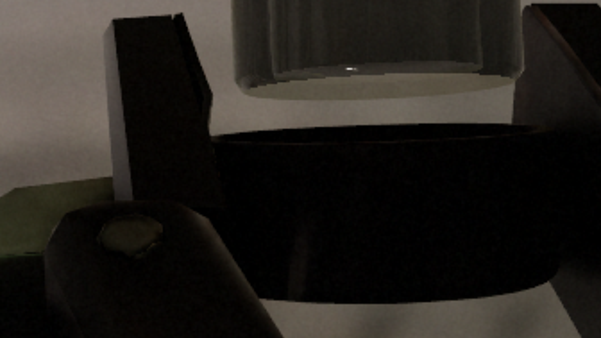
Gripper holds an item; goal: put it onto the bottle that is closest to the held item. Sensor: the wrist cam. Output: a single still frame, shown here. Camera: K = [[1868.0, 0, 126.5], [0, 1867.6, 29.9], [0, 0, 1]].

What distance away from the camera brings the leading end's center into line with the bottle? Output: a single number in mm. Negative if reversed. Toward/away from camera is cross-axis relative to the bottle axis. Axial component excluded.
-1
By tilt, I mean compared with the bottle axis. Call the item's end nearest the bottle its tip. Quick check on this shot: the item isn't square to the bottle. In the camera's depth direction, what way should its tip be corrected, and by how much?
Away from the camera, 7°
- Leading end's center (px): [376, 132]
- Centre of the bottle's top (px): [376, 89]
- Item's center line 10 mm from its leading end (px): [381, 249]
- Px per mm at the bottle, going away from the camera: 1.2
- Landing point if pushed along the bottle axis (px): [375, 90]
